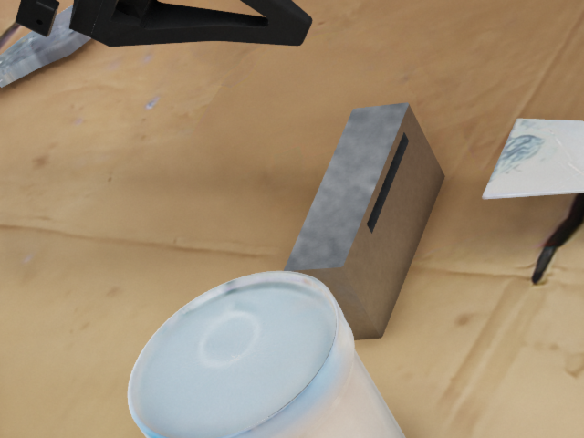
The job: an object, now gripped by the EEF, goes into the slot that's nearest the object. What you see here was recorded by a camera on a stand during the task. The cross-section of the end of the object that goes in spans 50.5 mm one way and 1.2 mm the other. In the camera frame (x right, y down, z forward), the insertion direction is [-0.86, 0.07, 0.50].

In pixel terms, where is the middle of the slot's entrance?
[388, 181]
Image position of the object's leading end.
[499, 157]
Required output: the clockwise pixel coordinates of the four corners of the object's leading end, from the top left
[516, 118], [516, 120], [482, 199], [481, 196]
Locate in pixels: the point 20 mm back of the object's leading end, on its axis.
[547, 157]
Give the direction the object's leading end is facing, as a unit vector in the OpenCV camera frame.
[-0.90, -0.01, 0.43]
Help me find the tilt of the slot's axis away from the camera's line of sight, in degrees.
63
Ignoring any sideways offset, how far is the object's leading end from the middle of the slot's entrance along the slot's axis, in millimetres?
53 mm
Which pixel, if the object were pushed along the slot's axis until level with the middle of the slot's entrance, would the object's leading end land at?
[382, 169]
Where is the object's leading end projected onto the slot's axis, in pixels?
[505, 171]
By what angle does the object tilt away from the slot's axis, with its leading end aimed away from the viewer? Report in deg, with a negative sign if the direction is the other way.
-4
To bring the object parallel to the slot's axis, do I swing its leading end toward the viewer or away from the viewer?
Away
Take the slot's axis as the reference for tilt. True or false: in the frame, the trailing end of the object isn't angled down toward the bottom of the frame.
False
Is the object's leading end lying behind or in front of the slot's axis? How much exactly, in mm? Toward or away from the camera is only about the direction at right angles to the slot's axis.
4 mm in front
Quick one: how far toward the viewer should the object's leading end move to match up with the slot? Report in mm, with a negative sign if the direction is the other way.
-4
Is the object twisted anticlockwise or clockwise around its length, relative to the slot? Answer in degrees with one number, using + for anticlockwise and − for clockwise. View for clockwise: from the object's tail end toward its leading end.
-5
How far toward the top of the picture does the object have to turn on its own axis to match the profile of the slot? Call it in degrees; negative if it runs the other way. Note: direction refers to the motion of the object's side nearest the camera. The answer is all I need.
-5
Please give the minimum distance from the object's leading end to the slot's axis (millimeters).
7
